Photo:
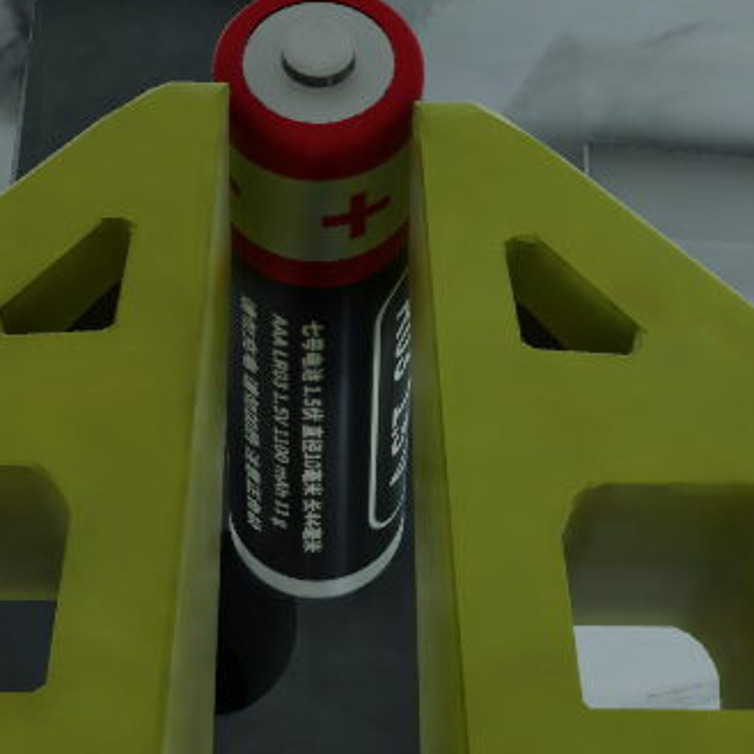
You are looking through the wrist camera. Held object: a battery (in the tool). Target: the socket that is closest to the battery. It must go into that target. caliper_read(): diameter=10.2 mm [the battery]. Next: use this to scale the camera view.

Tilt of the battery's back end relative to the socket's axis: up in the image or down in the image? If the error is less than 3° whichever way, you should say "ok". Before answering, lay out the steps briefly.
Leading end at (316, 523)
30 mm back along its center line: (317, 225)
If it were straight, that would be at (406, 372)
The difference has a component of 151.3 px up in the image
At about 19.63 px/mm, that's 151.3 / 19.63 = 7.7 mm
Its back end leans asin(7.7 / 30) = 15° that way, so its leading end points down in the image
Answer: Up

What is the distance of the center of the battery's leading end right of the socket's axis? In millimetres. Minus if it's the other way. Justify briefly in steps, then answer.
Leading end at (316, 523), socket at (209, 620)
Gap along the axis ≈ 27.9 mm
Pushed straight in, it lands at (255, 625)
Its miss has a component of 46.3 px right
Scale that way ≈ 14.72 px/mm
Offset = 46.3 / 14.72 = 3.1 mm
Answer: 3.1

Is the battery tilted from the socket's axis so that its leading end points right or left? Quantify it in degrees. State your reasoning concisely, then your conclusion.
Leading end at (316, 523)
30 mm back along its center line: (317, 225)
If it were straight, that would be at (406, 372)
The difference has a component of 83.4 px left
At about 19.68 px/mm, that's 83.4 / 19.68 = 4.2 mm
Its back end leans asin(4.2 / 30) = 8° that way, so its leading end points right
Answer: 8° right
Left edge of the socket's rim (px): (120, 617)
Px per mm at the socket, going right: 14.7
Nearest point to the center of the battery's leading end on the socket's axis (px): (263, 517)
